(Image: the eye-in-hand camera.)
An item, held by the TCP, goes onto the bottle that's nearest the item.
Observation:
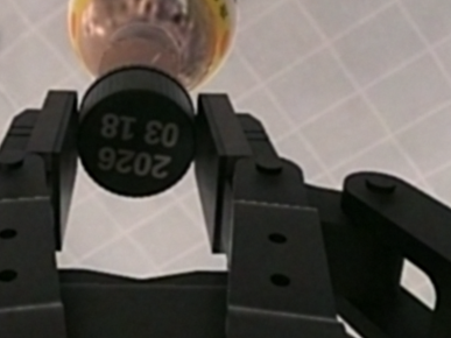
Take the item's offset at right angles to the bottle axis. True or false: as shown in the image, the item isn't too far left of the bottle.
True
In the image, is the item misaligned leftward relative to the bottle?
No
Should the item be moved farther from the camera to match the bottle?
Yes
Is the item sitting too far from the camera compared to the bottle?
No
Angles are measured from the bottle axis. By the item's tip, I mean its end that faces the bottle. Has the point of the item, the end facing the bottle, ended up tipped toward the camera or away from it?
Away from it
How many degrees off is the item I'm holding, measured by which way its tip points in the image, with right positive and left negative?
-5°
